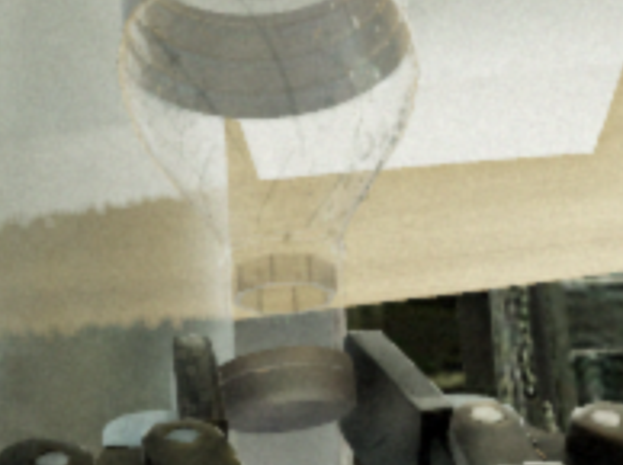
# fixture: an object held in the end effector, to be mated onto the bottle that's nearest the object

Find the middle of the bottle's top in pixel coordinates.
(284,299)
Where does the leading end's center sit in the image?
(281,368)
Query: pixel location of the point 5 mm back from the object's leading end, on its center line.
(284,394)
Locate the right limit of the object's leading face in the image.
(351,359)
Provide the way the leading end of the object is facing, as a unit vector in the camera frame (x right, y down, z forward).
[-0.07, -0.92, 0.40]
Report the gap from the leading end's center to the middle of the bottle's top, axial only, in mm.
15.5 mm
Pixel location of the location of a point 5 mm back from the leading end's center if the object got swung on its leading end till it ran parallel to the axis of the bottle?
(282,394)
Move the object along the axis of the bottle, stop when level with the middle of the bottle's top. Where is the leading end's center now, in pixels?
(277,290)
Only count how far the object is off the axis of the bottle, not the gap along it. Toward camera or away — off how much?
5.8 mm toward the camera.
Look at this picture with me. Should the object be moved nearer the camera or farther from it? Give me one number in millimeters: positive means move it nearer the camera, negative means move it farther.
-5.8 mm
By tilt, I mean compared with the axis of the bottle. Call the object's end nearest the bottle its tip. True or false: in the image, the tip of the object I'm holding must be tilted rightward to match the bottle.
True
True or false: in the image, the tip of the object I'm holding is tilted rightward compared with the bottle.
False
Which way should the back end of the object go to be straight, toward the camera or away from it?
Away from the camera, by 2°.
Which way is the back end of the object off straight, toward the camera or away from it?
Toward the camera, by 2°.
